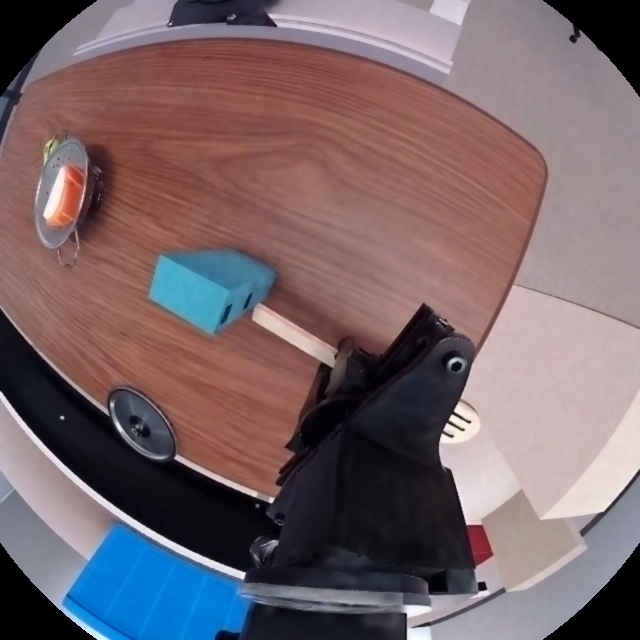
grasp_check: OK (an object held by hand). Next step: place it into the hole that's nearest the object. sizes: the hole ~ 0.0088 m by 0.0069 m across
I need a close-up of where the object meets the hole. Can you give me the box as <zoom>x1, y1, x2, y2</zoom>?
<zoom>220, 280, 320, 380</zoom>
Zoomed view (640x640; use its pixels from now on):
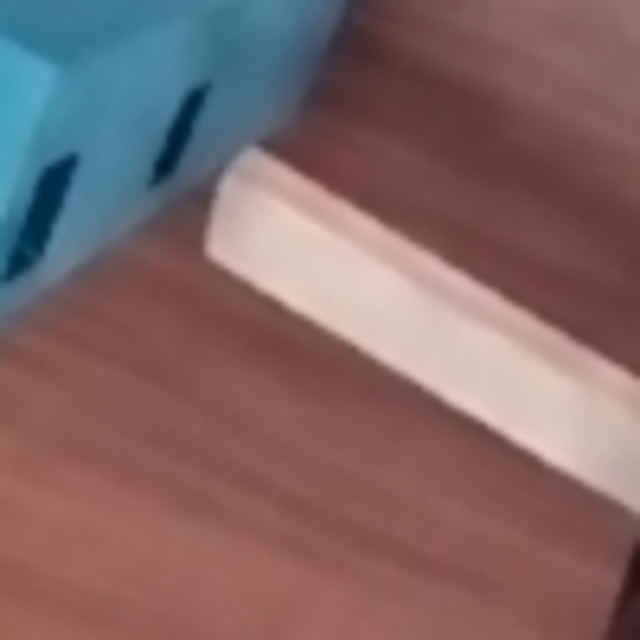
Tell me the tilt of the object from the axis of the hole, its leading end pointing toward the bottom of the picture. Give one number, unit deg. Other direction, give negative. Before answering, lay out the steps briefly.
Leading end at (219,192)
30 mm back along its center line: (557,396)
If it were straight, that would be at (572,370)
The difference has a component of 29.1 px toward the bottom of the picture
At about 13.27 px/mm, that's 29.1 / 13.27 = 2.2 mm
Its tail end leans asin(2.2 / 30) = 4° that way, so its leading end points toward the top of the picture
So: -4
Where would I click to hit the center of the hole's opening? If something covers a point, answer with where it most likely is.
(179,135)
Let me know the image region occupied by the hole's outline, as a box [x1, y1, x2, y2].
[146, 81, 209, 189]
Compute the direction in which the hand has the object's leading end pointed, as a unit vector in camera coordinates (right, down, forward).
[-0.86, -0.51, -0.05]
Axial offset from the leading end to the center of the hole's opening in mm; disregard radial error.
6.0 mm
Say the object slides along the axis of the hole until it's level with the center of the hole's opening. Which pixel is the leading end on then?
(150,157)
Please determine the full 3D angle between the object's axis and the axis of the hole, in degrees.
4 degrees
